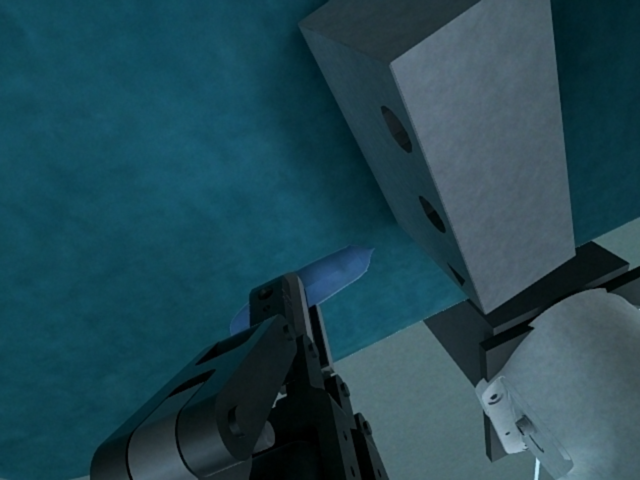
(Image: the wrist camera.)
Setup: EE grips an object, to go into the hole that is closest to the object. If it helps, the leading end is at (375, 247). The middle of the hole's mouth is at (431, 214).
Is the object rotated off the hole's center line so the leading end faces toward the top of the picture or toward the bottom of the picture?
Down
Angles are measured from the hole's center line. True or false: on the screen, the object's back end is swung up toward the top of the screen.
True
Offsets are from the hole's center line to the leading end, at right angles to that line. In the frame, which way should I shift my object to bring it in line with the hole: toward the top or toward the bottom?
bottom
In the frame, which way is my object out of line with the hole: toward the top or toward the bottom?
top
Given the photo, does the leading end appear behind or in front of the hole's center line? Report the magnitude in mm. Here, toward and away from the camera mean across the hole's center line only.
Behind, 4 mm
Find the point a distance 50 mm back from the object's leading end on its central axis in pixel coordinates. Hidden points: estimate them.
(273, 307)
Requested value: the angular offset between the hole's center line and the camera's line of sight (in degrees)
77.3°
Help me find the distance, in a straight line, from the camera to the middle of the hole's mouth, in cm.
17.7 cm
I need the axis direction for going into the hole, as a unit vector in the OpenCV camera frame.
[0.83, -0.56, -0.03]
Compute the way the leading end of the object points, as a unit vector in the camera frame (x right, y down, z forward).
[0.86, -0.50, 0.02]
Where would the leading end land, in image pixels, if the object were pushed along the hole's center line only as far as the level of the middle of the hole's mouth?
(427, 212)
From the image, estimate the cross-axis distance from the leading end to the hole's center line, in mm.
5 mm
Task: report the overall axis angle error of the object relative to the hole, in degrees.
5.0°
